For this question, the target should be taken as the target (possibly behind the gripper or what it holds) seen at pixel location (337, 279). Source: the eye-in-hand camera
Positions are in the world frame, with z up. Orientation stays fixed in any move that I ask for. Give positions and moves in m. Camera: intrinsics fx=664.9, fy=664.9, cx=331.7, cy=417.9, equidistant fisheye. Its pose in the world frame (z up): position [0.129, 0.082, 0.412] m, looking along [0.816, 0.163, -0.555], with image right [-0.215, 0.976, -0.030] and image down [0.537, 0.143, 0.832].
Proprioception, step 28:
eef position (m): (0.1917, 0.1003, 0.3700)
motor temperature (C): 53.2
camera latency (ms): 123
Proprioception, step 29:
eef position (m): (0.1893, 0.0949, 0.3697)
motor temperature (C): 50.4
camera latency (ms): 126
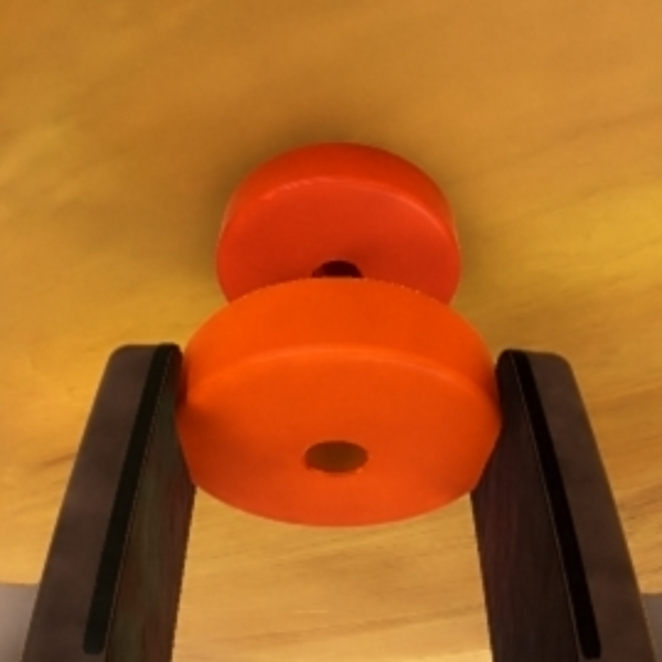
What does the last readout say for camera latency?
126 ms
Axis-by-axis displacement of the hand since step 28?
(-0.0024, -0.0054, -0.0003)
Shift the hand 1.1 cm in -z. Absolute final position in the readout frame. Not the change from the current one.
(0.1893, 0.0949, 0.3587)
